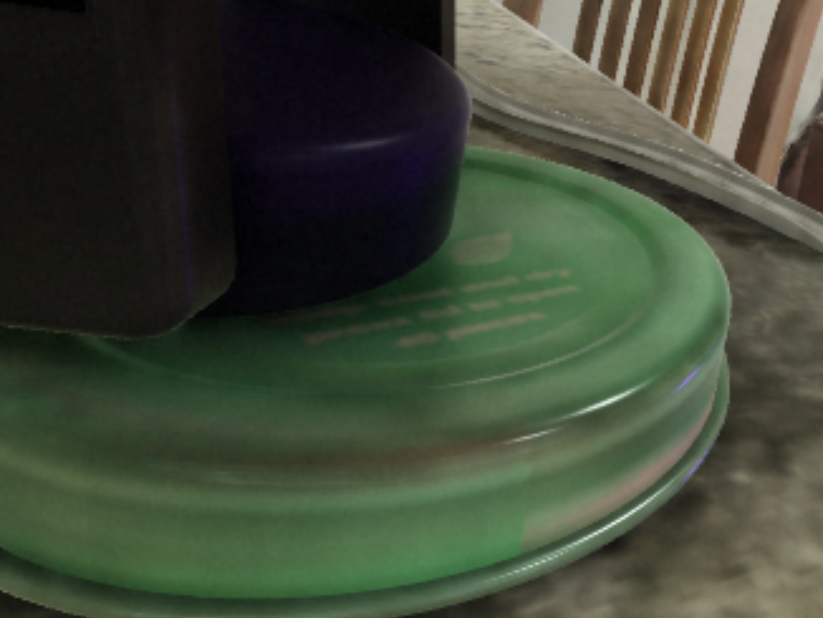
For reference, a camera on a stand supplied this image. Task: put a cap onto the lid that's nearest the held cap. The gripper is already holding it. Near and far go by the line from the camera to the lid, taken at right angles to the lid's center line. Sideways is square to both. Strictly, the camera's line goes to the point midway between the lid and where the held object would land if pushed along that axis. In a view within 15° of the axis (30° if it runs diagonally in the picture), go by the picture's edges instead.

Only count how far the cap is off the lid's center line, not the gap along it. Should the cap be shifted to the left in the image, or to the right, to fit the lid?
It should be shifted to the right.
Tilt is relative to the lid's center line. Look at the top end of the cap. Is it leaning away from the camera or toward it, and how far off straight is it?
Toward the camera, 6 degrees
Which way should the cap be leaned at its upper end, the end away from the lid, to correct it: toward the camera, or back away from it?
Back away from it
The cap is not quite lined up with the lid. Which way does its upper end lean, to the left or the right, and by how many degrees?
To the right, 3°
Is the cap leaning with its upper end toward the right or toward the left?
Its upper end is leaning toward the right.
